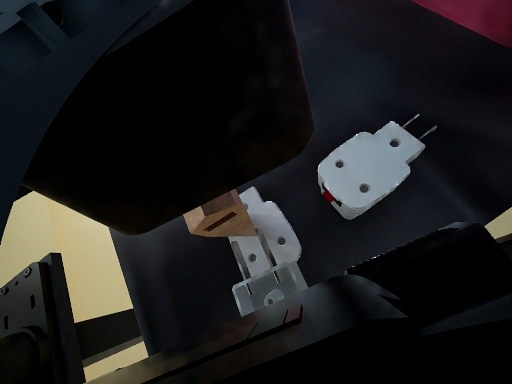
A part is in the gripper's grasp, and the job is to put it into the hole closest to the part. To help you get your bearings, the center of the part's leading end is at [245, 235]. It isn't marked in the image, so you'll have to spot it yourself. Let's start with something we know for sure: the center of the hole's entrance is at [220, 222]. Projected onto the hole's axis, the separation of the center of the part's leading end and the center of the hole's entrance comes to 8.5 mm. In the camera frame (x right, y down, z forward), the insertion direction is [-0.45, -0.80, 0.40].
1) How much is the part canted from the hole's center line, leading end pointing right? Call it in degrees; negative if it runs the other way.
4
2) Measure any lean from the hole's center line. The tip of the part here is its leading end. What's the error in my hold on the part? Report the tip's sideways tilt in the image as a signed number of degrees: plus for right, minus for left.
4°
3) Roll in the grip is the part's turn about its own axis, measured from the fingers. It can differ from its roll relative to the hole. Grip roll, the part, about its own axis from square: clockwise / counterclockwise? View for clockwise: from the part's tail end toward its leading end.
Counterclockwise
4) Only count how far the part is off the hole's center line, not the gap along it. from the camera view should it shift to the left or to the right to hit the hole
to the left
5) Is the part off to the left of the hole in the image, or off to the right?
It's off to the right.
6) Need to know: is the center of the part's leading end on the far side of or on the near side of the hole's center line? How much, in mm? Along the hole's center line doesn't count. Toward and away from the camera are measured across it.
Far side, 4.9 mm
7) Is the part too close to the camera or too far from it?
Too far
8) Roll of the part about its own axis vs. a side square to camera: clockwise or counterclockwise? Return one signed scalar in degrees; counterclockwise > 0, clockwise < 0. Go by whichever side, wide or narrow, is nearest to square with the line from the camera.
23
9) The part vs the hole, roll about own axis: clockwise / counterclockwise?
Counterclockwise
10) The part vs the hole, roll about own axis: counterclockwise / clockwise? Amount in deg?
Counterclockwise, 7°
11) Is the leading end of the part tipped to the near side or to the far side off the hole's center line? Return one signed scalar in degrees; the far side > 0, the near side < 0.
-4
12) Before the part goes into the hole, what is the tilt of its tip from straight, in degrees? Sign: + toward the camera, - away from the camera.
+4°
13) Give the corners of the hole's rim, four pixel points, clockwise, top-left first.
[202, 230], [232, 211], [237, 214], [209, 231]
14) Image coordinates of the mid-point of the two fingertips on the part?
[308, 347]
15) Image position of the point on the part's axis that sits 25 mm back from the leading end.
[269, 294]
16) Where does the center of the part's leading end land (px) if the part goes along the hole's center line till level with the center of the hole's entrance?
[237, 218]
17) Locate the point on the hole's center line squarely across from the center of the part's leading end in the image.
[228, 240]
